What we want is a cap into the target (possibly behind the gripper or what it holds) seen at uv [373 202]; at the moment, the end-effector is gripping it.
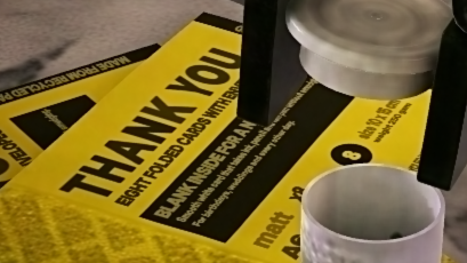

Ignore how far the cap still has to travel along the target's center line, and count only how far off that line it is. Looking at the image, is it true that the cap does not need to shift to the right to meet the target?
No
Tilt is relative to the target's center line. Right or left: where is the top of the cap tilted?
right
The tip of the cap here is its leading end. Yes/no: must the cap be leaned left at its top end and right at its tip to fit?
yes
